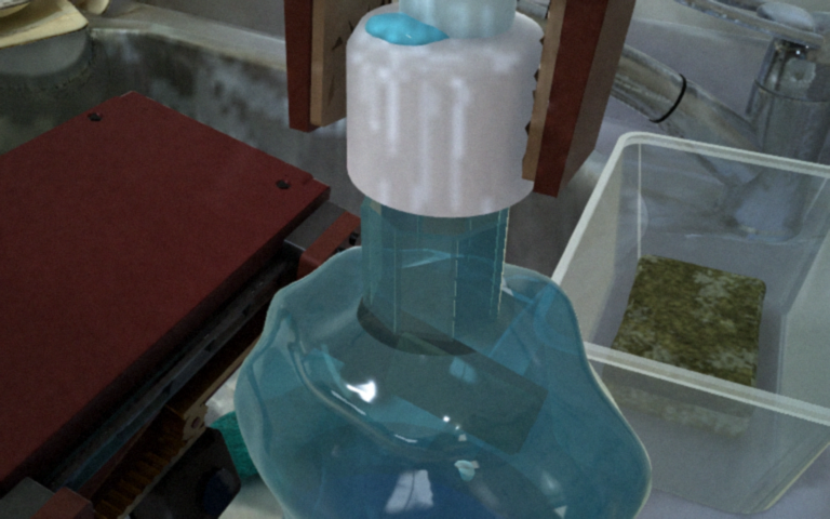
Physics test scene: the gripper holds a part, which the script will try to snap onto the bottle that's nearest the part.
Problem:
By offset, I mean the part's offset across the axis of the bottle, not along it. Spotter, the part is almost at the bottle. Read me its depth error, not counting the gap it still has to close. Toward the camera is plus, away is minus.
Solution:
-1.5 mm

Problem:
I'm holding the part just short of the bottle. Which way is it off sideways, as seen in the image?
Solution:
Right.

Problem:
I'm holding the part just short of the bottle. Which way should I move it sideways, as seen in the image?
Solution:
Left.
